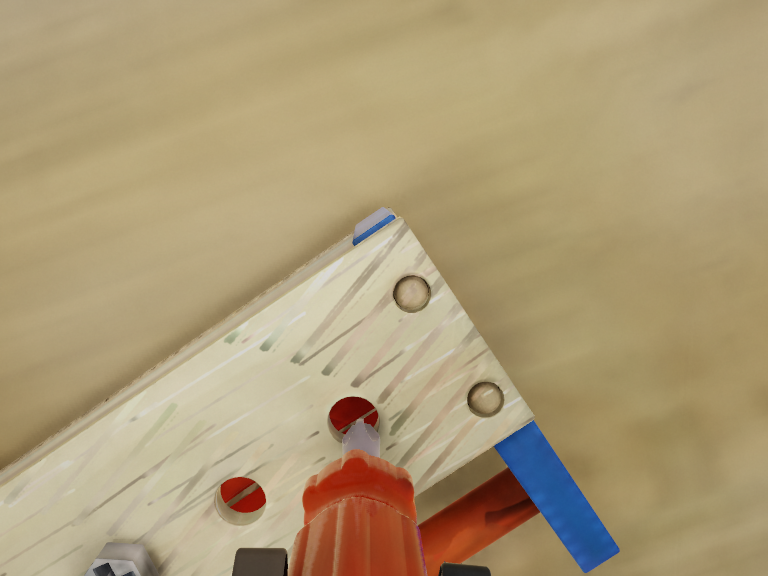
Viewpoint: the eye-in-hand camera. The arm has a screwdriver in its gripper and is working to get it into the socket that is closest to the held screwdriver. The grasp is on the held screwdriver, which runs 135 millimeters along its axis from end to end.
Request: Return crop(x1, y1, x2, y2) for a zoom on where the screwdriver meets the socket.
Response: crop(260, 370, 400, 510)
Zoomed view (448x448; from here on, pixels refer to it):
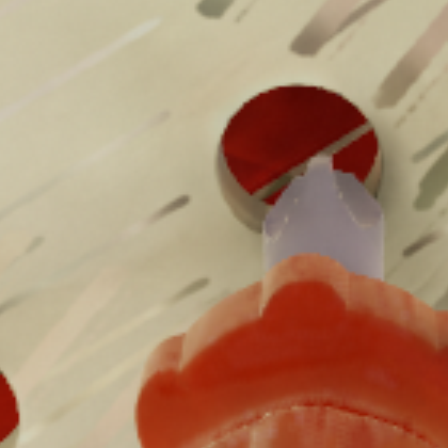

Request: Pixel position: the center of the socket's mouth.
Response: (298, 164)

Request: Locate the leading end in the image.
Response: (324, 181)

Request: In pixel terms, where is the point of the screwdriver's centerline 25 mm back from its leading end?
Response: (323, 277)

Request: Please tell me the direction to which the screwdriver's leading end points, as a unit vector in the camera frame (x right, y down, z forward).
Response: [-0.03, -0.13, 0.99]

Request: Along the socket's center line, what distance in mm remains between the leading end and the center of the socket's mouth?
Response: 0 mm

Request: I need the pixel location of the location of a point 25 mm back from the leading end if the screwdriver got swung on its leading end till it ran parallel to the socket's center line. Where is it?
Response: (324, 277)

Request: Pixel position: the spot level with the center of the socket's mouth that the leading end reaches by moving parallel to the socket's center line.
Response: (324, 181)

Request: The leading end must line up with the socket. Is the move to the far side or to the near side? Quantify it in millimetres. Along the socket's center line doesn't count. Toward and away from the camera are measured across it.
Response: 2 mm to the near side

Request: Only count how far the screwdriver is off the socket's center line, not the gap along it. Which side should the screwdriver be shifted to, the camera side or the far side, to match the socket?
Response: The camera side, 2 mm.
